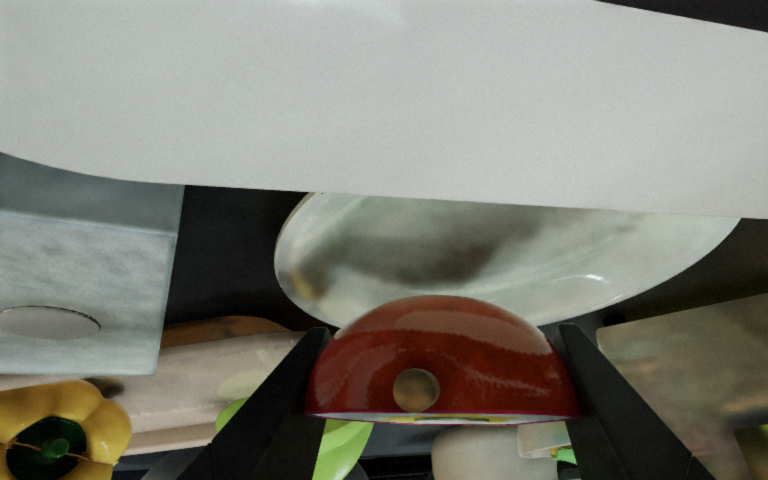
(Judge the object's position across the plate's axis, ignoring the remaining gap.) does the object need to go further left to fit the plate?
no

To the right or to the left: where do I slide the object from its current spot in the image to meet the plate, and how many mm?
To the right, 14.9 mm

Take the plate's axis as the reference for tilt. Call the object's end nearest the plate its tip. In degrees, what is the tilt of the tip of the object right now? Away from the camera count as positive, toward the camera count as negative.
-5°

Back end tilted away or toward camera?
away

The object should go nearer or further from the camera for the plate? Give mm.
Nearer, 3.1 mm.

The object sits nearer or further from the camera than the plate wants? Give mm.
Further, 3.1 mm.

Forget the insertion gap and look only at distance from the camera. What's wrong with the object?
Too far from the camera.

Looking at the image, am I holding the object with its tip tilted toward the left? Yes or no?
No

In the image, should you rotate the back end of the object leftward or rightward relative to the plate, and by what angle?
Rightward, 8°
